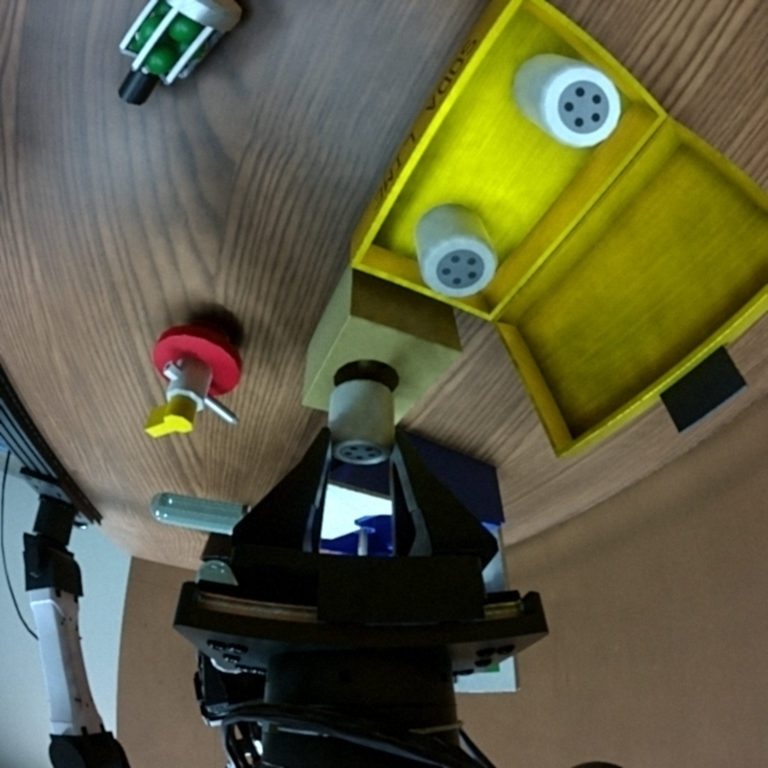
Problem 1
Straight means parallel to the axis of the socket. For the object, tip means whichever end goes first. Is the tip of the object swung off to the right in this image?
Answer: Yes.
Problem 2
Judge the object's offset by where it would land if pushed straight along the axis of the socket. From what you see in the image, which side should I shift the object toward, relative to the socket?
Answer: The right
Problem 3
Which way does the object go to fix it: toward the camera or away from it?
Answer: Toward the camera, 7 mm.
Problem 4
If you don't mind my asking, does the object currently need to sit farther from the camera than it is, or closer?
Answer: closer
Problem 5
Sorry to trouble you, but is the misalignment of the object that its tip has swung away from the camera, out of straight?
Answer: No
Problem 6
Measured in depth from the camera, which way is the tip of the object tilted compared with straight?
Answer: Toward the camera
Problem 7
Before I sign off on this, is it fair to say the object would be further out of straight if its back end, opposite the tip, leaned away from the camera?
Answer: Yes
